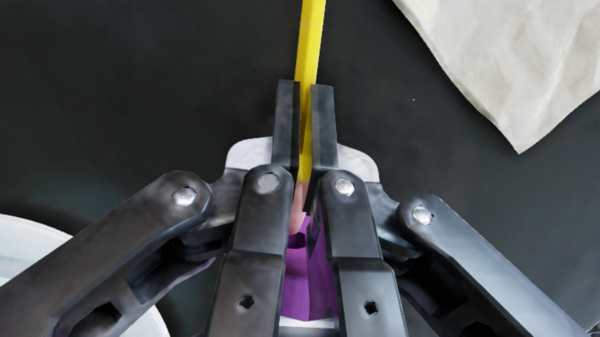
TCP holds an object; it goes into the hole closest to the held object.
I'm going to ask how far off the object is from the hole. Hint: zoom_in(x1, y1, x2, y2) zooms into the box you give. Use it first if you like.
zoom_in(250, 180, 350, 280)
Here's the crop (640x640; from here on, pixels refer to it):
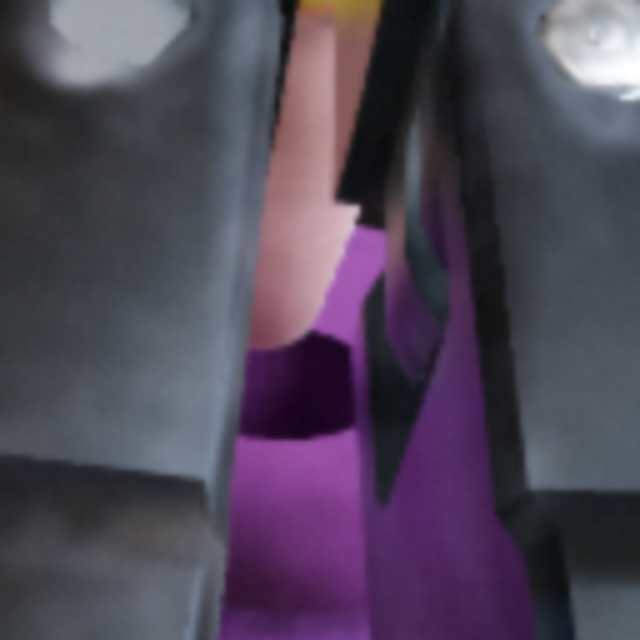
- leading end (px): [240, 332]
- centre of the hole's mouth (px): [262, 376]
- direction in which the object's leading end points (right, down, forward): [-0.11, 0.95, 0.30]
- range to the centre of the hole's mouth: 13.8 cm
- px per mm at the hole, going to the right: 16.8
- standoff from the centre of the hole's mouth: 2.7 mm
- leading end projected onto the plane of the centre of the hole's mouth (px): [236, 373]
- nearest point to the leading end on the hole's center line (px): [267, 336]
